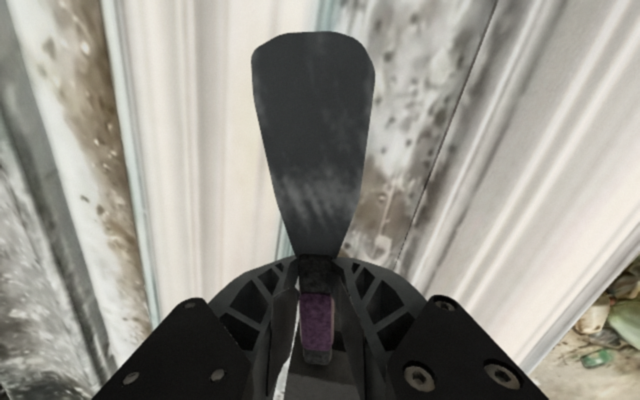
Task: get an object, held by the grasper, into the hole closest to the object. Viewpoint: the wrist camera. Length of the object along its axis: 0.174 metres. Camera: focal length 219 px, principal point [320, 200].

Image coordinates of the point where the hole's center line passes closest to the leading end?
[342, 338]
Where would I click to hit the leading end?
[317, 357]
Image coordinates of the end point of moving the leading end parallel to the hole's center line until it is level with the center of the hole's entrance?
[316, 360]
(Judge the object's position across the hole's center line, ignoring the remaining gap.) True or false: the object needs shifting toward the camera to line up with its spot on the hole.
False
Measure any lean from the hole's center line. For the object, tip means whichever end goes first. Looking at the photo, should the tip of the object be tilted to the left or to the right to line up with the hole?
To the left.
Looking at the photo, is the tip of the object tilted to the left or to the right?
To the right.
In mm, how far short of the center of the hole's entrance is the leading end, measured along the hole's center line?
3 mm
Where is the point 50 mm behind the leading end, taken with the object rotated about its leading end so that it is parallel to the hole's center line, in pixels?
[330, 300]
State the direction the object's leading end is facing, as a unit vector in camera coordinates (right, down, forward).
[0.01, 0.92, 0.39]
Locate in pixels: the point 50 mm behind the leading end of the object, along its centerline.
[316, 300]
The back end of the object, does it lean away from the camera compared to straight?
No
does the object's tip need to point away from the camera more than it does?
no
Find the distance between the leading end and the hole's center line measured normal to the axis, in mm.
23 mm
